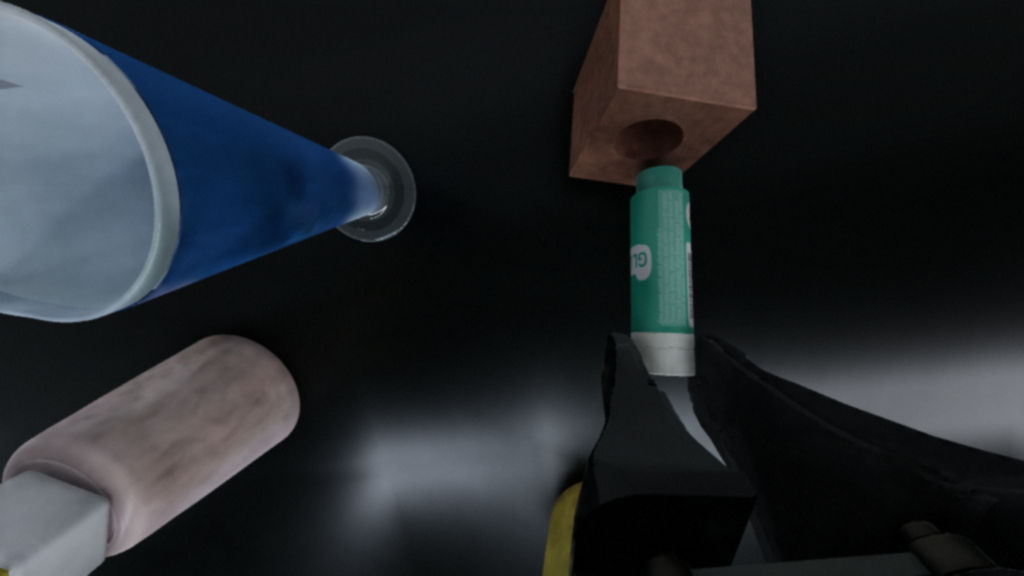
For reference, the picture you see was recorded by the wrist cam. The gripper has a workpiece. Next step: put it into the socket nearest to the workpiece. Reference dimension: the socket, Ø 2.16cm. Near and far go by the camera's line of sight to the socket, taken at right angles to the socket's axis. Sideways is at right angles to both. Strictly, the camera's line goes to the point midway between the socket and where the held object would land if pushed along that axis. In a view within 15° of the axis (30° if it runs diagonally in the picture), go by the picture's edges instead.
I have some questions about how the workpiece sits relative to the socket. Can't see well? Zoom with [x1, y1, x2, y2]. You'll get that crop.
[490, 70, 790, 370]
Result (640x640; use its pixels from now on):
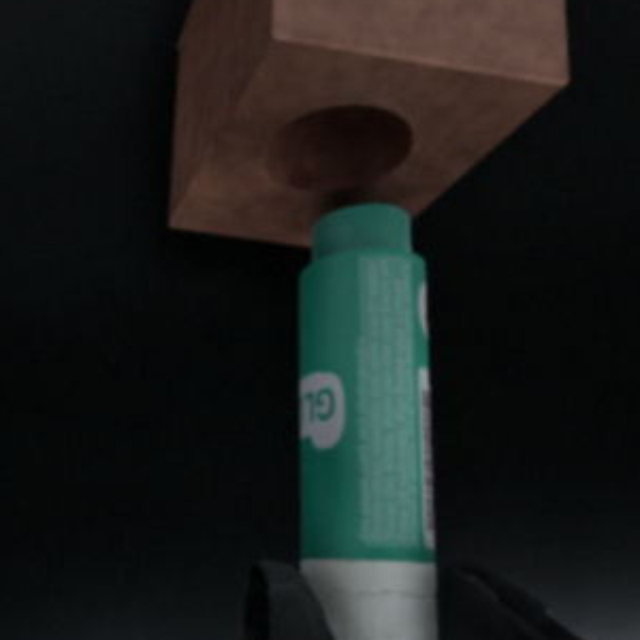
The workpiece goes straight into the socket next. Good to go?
No. Tilt the workpiece's rear end 4 degrees closer to the camera, pivoting on its leading end. Shift the workpiece 3.7 mm left and 13.3 mm closer to the camera. Then push it straight in.
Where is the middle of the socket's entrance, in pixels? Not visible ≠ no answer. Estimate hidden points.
[335, 152]
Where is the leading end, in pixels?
[359, 225]
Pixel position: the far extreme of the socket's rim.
[335, 190]
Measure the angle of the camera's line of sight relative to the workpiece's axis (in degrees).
65 degrees
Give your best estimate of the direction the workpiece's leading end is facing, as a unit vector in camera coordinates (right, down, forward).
[0.04, -0.99, 0.15]
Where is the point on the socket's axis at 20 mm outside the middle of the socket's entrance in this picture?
[333, 273]
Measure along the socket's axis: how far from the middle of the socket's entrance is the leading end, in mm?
5.4 mm
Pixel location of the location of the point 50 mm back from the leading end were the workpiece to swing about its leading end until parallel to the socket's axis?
[356, 524]
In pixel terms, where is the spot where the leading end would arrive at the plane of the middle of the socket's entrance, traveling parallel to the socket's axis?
[359, 196]
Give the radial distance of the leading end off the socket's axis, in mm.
13.8 mm
